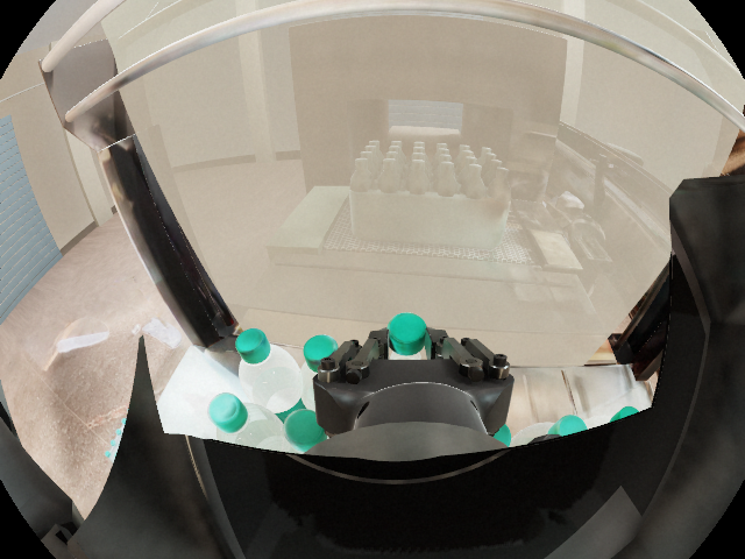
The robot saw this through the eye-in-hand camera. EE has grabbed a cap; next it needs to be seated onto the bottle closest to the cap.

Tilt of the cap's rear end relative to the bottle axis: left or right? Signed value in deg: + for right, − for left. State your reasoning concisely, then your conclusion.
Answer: Leading end at (406, 339)
10 mm back along its center line: (406, 332)
If it were straight, that would be at (407, 331)
The difference has a component of 0.2 px left
At about 1.29 px/mm, that's 0.2 / 1.29 = 0.2 mm
Its rear end leans asin(0.2 / 10) = 1° that way, so its leading end points right
=> -1

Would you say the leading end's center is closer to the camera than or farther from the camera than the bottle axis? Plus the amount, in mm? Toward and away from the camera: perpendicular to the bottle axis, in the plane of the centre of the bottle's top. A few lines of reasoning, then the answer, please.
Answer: Leading end at (406, 339), bottle at (405, 356)
Gap along the axis ≈ 12.9 mm
Pushed straight on, it lands at (405, 349)
Its miss has a component of 7.1 px farther from the camera
Scale that way ≈ 0.97 px/mm
Offset = 7.1 / 0.97 = 7.3 mm
=> 7.3 mm farther

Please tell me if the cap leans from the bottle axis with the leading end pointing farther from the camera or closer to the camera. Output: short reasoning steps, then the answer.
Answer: If it were straight, the cap would be seen about 39° from end-on
It's seen about 33° from end-on
Its rear end leans 39 - 33 = 6° closer to the camera, so its leading end points farther from the camera
=> Farther
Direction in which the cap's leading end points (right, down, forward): [0.06, 0.71, 0.70]
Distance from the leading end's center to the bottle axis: 7.4 mm
